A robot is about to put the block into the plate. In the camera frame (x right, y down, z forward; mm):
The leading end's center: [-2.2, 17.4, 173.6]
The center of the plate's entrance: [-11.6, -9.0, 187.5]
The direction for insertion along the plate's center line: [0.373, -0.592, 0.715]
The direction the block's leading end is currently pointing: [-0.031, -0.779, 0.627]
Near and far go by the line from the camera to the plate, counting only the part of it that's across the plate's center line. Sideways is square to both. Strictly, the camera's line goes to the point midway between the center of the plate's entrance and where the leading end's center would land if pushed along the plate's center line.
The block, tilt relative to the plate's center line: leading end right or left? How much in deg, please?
Left, 26.2 degrees

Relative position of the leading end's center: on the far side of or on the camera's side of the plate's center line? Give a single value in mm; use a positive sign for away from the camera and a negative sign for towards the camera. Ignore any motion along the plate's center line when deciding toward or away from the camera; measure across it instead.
+2

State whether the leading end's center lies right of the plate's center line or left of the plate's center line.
Right
